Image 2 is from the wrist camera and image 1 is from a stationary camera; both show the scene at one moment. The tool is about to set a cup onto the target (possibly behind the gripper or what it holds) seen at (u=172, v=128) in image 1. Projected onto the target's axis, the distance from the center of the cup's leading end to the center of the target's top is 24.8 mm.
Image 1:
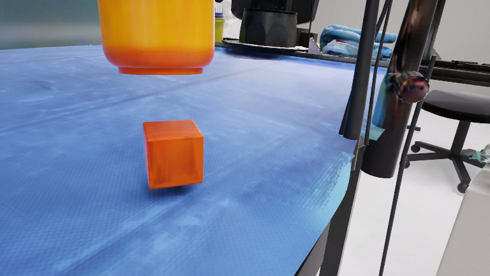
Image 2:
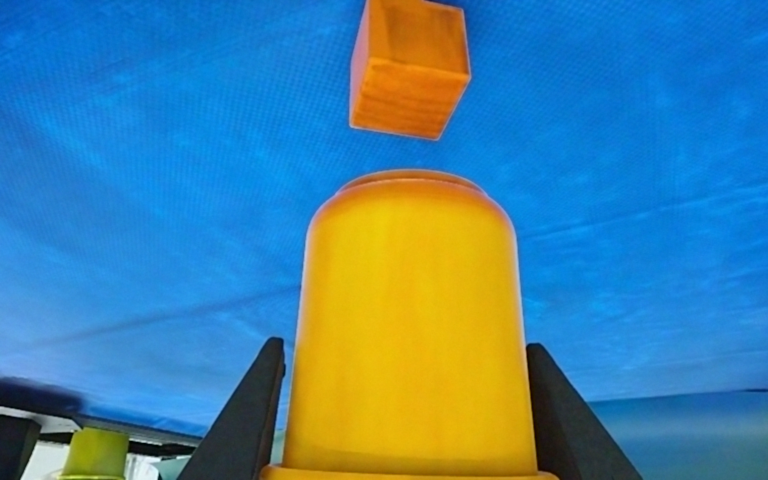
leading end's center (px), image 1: (162, 73)
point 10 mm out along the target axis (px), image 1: (171, 108)
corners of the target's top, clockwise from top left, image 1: (141, 121), (193, 118), (204, 135), (146, 140)
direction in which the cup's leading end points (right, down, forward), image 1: [-0.02, 0.97, 0.24]
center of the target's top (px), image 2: (407, 104)
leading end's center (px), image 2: (410, 205)
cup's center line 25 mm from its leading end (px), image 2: (409, 304)
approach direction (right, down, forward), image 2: [-0.01, -0.88, 0.47]
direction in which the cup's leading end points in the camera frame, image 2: [0.03, -0.93, 0.36]
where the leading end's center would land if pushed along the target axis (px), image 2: (407, 127)
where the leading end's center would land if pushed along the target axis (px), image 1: (164, 122)
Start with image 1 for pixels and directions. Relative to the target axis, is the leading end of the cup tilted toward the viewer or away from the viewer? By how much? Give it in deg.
toward, 7.6 deg
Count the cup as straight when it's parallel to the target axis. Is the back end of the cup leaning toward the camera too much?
No
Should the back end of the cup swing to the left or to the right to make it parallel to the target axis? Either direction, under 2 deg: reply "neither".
neither
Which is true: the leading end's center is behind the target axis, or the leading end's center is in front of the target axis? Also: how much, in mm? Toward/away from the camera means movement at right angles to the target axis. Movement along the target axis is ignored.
behind, 8.1 mm
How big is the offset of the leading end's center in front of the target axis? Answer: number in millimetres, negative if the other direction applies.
-8.1
